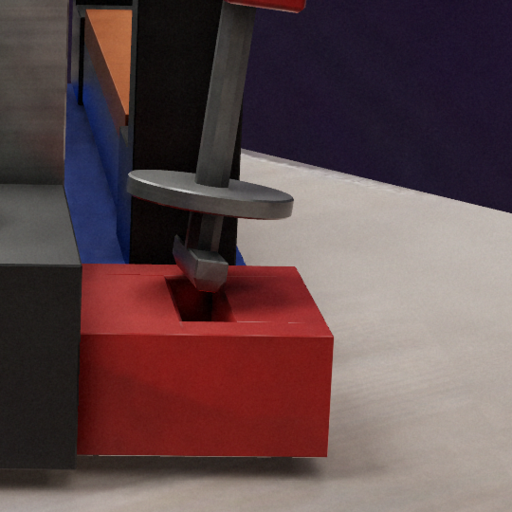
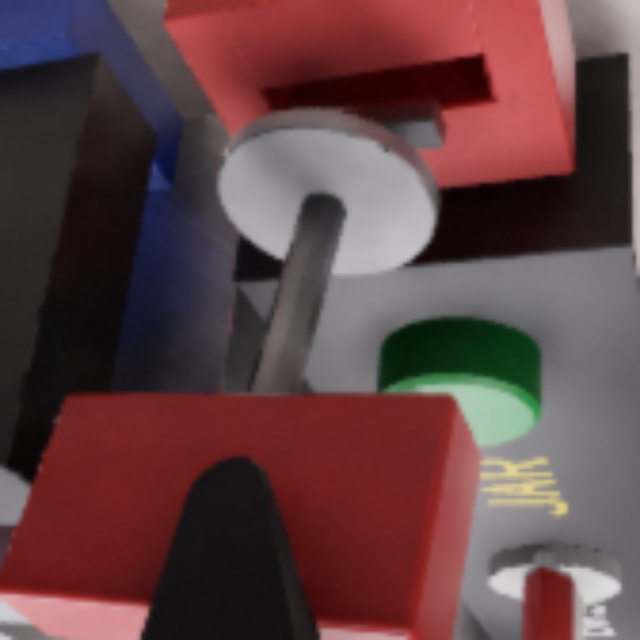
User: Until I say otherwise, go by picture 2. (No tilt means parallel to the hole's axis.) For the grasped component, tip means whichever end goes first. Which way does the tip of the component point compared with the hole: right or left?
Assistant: Right

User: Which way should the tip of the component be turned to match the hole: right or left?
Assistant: Left

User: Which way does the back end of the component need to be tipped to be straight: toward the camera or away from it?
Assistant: The back end needs to be tipped away from the camera.

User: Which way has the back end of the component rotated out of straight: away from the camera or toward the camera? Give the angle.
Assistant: Toward the camera, 5°

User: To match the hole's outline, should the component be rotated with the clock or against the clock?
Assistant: with

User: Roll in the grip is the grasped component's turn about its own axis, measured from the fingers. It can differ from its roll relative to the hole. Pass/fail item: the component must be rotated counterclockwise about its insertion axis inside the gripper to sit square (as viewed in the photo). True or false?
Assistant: True

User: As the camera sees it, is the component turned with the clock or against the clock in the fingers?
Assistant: with

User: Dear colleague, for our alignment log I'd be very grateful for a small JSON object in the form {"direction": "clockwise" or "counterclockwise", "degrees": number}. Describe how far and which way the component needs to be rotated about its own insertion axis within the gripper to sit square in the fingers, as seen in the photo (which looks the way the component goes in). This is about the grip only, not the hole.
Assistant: {"direction": "counterclockwise", "degrees": 6}

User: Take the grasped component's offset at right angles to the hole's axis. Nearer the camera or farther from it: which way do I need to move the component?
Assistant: Nearer the camera.

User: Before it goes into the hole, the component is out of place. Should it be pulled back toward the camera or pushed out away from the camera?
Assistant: Pulled back

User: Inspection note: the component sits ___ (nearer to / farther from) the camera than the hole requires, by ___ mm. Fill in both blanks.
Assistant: Farther from, 1 mm

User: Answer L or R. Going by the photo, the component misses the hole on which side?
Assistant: L
